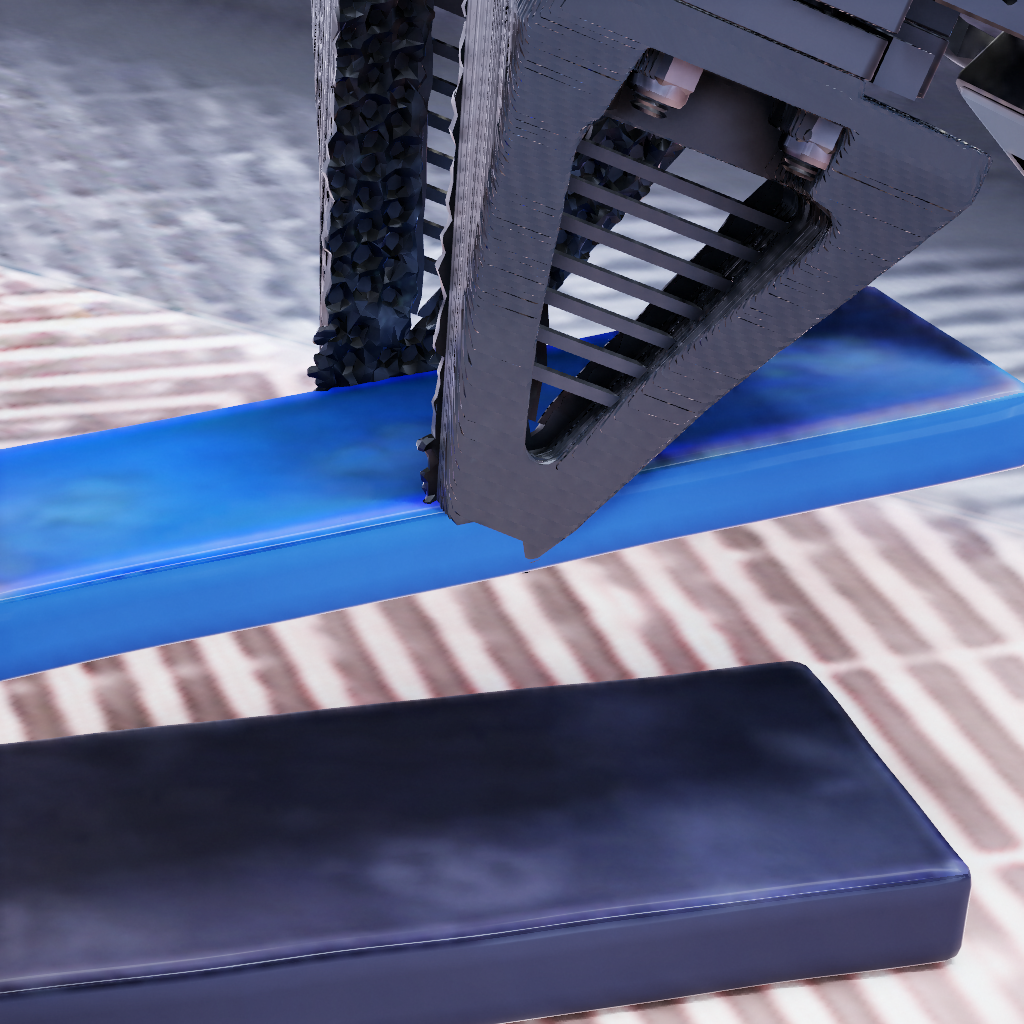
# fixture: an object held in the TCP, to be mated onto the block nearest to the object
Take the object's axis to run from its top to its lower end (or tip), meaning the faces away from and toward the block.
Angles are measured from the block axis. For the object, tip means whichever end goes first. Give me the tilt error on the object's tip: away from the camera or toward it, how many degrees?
Toward the camera, 4°
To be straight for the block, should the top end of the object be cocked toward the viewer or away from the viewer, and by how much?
Toward the viewer, 4°
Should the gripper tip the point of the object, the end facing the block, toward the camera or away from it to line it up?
Away from it
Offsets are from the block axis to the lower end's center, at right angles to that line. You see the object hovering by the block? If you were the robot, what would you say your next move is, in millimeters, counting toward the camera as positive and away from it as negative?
+1.9 mm
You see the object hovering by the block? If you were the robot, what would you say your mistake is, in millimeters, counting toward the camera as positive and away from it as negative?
-1.9 mm
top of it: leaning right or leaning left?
left
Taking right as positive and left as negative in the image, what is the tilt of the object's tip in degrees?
9°
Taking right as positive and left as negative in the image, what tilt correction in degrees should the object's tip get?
-9°
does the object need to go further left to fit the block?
yes
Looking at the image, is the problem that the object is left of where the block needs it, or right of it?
It's right of it.
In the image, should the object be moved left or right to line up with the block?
Left
